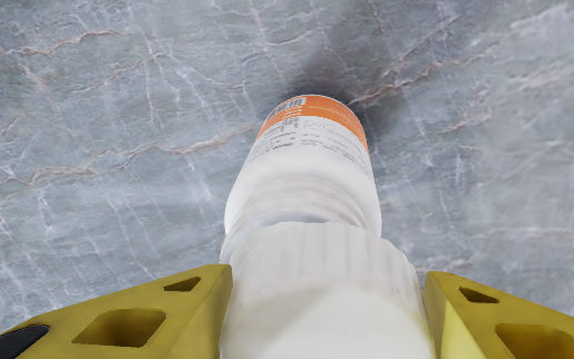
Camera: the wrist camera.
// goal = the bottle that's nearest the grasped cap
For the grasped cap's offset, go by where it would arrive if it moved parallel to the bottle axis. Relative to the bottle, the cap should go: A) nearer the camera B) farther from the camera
A
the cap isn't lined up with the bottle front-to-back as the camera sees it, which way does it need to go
forward, toward the camera
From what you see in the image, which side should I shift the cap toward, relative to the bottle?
The left
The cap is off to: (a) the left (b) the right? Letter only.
b
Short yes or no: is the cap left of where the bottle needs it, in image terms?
No
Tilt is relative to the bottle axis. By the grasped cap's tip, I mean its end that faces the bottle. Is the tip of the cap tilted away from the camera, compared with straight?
No
